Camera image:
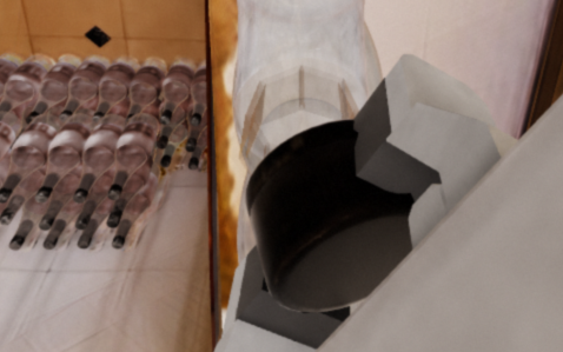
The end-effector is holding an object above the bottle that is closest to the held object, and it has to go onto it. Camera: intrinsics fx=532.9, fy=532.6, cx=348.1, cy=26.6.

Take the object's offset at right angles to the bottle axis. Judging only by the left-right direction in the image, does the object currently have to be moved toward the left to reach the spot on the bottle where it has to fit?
Yes
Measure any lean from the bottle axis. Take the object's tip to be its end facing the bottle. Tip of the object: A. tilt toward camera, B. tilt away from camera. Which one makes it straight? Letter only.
B
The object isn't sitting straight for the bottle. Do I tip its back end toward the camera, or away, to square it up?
Toward
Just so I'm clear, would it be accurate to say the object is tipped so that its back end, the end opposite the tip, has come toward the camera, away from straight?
No
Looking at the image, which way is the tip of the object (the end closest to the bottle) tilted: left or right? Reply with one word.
left
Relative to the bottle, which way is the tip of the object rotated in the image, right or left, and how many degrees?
Left, 16 degrees
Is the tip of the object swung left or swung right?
It's swung left.
